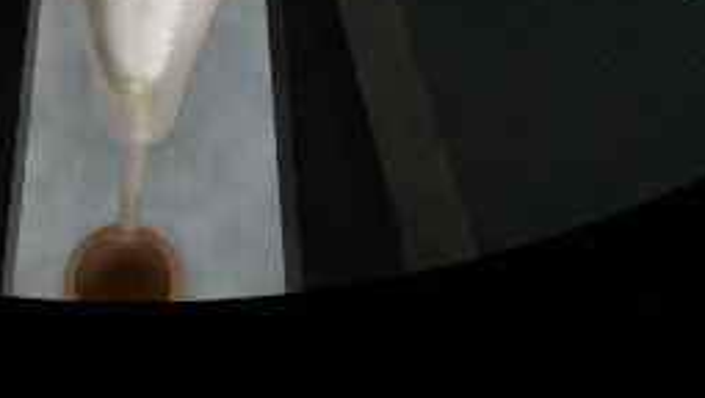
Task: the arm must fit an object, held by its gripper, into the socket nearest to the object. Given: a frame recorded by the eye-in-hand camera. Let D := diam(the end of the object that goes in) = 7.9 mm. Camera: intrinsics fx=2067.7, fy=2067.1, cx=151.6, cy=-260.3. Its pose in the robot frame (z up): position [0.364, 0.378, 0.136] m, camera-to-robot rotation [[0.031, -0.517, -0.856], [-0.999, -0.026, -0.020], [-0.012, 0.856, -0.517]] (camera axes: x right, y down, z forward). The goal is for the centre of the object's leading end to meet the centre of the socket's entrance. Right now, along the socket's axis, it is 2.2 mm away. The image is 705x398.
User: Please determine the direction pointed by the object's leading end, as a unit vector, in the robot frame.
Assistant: [-0.98, 0.01, 0.19]
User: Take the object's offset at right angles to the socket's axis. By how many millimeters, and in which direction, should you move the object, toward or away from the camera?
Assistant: 4.8 mm toward the camera
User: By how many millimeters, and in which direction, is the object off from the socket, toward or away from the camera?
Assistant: 4.8 mm away from the camera
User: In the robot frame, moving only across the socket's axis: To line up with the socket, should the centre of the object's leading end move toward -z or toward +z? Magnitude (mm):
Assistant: 4.8 mm +z
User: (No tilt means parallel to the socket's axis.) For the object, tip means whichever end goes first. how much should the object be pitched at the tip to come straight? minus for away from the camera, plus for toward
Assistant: -11°
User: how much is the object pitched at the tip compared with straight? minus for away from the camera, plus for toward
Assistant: +11°
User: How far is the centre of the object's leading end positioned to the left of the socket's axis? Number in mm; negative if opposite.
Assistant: -0.2
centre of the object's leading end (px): (129,221)
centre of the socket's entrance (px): (122,282)
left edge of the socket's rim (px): (74,278)
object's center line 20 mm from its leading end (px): (137,99)
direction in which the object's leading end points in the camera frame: [-0.04, 0.67, 0.74]
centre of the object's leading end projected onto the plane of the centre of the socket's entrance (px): (128,229)
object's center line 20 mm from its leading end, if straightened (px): (134,141)
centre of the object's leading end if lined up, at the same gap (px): (123,274)
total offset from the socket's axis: 4.8 mm
